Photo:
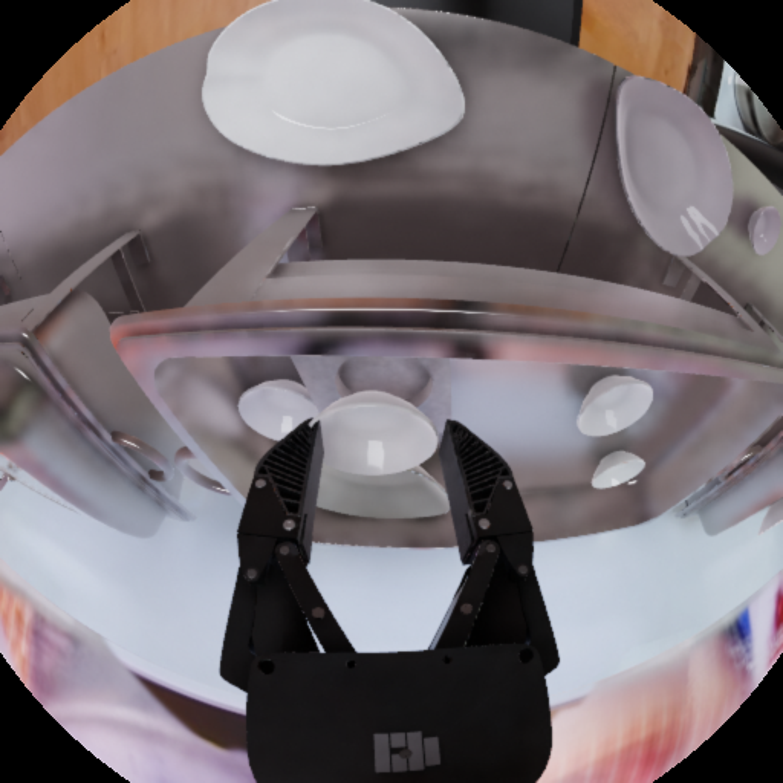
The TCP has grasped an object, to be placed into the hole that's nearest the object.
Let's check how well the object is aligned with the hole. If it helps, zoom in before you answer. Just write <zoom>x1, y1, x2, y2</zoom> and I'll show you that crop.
<zoom>250, 310, 450, 510</zoom>
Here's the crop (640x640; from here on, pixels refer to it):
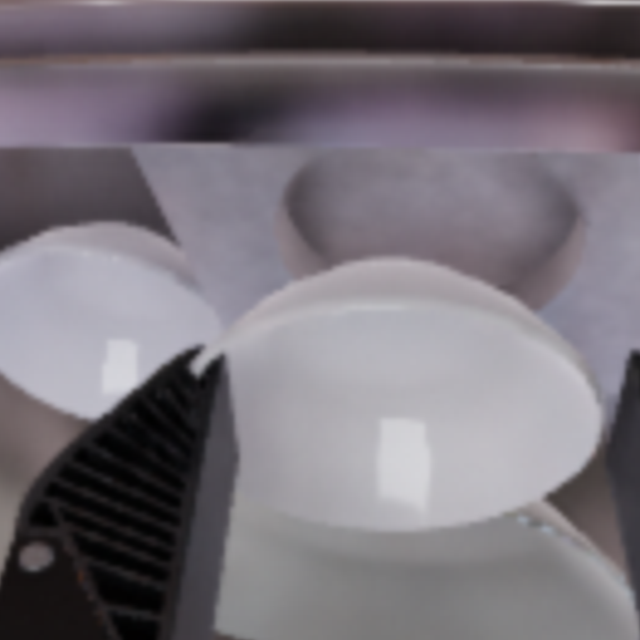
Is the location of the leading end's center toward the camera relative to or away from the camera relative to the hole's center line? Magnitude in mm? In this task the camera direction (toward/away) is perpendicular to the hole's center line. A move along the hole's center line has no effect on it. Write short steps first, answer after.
Leading end at (392, 322), hole at (428, 243)
Gap along the axis ≈ 14.3 mm
Pushed straight in, it lands at (397, 261)
Its miss has a component of 20.7 px away from the camera
Scale that way ≈ 3.57 px/mm
Offset = 20.7 / 3.57 = 5.8 mm
=> away, 5.8 mm
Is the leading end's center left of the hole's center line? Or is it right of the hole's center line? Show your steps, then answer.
Leading end at (392, 322), hole at (428, 243)
Gap along the axis ≈ 14.3 mm
Pushed straight in, it lands at (397, 261)
Its miss has a component of 29.5 px left
Scale that way ≈ 5.38 px/mm
Offset = 29.5 / 5.38 = 5.5 mm
=> left
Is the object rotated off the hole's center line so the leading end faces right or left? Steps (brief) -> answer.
Leading end at (392, 322)
20 mm back along its center line: (391, 418)
If it were straight, that would be at (384, 417)
The difference has a component of 6.8 px right
At about 5.97 px/mm, that's 6.8 / 5.97 = 1.1 mm
Its tail end leans asin(1.1 / 20) = 3° that way, so its leading end points left
=> left
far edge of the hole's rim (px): (420, 336)
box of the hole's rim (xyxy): [274, 125, 585, 337]
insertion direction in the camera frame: [0.03, -0.76, 0.65]
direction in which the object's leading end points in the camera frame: [-0.03, -0.76, 0.65]
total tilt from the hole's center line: 3°
